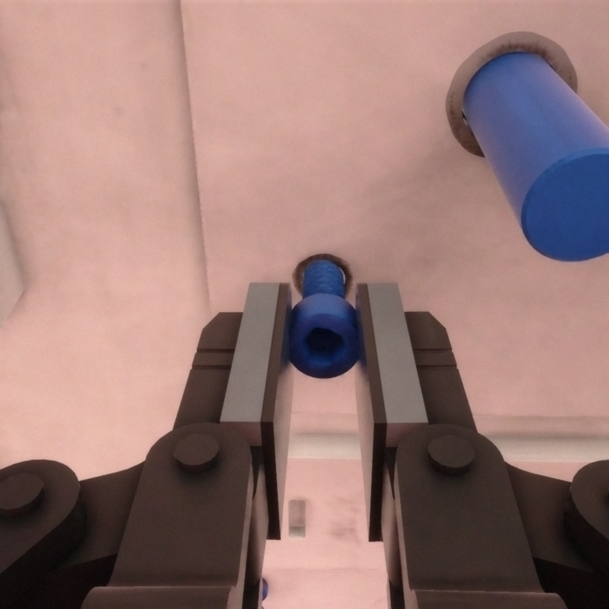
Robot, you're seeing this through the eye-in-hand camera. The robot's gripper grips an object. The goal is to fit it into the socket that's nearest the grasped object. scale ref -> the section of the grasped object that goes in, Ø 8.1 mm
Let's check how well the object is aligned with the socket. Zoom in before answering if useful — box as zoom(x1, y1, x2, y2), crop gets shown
zoom(240, 190, 470, 420)
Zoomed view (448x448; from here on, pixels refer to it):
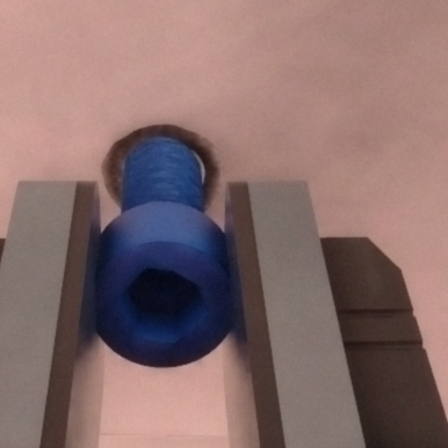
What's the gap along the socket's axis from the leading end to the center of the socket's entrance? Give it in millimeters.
3 mm
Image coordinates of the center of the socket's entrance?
[163, 175]
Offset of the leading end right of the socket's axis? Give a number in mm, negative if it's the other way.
0
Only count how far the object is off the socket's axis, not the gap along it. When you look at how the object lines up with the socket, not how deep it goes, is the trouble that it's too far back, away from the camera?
No
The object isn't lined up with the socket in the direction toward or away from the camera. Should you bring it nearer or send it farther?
Farther
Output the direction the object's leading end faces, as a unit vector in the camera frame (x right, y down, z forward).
[0.02, -0.44, 0.90]
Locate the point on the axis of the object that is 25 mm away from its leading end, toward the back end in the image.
[162, 289]
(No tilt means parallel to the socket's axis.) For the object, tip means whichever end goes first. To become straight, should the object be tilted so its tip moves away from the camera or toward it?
It should be tilted so its tip moves toward the camera.
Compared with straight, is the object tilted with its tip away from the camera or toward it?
It's tilted with its tip away from the camera.
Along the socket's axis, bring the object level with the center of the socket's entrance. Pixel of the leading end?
[162, 159]
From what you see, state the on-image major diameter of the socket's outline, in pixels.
82 px
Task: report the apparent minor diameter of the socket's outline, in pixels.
69 px
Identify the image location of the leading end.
[162, 173]
